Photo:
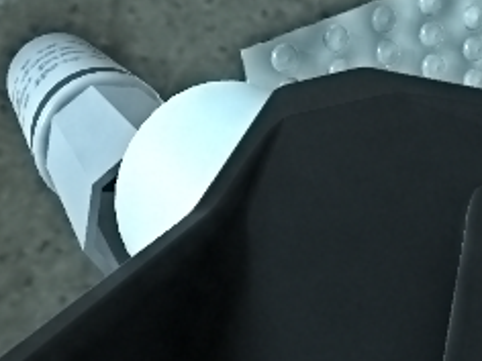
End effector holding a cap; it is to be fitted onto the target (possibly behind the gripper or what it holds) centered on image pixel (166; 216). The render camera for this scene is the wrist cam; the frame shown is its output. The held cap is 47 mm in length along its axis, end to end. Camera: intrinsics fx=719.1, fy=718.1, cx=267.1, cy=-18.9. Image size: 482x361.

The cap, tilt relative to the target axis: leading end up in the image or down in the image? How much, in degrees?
3° up
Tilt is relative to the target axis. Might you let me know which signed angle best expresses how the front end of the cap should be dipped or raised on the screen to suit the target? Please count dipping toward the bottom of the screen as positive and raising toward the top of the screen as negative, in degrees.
+3°
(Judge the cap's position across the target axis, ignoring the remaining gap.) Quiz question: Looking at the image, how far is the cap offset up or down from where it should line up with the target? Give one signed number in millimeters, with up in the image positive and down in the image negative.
+6.1 mm
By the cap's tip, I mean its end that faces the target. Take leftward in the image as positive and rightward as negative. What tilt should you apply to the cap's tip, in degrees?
-6°
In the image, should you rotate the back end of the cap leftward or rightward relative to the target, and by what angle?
Leftward, 6°
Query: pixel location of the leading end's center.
[210, 178]
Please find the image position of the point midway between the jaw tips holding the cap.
[366, 184]
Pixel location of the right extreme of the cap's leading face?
[297, 162]
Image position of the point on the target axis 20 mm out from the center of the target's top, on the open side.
[211, 273]
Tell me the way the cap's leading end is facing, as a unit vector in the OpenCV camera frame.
[-0.49, -0.10, 0.86]
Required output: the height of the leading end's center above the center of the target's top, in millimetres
4.0
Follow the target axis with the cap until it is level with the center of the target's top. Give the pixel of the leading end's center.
[202, 170]
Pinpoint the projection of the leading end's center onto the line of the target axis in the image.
[174, 226]
